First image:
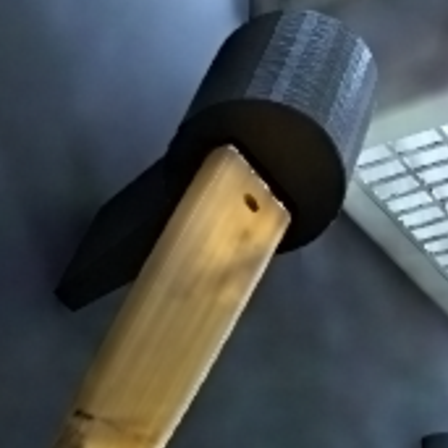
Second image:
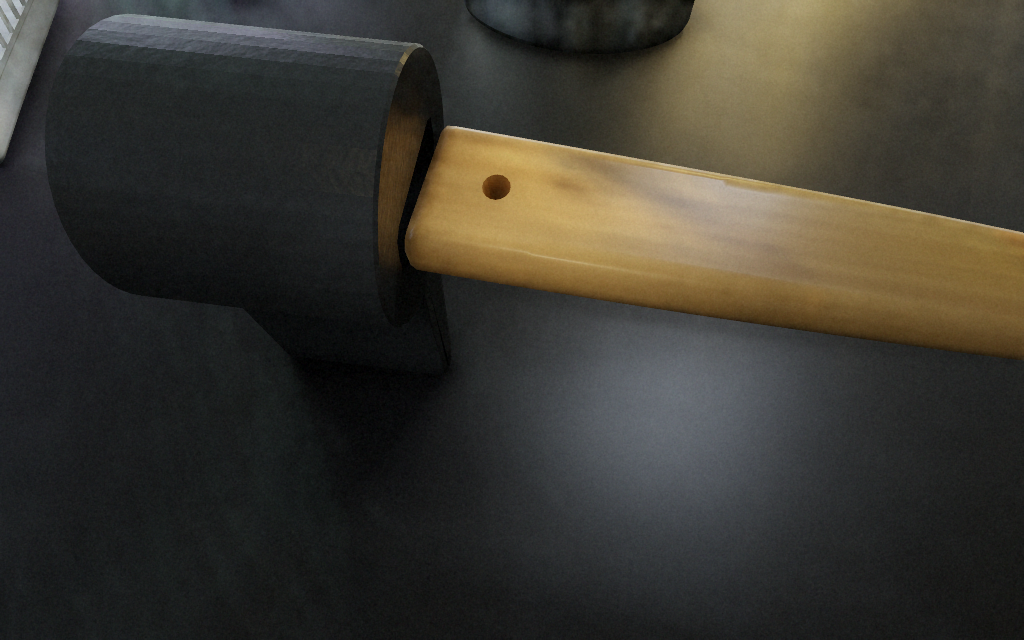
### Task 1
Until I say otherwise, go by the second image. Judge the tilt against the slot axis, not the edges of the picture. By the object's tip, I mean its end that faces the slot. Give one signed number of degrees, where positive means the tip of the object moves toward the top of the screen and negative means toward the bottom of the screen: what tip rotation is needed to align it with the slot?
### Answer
-2
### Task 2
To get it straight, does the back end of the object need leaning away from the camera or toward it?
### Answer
Away from the camera
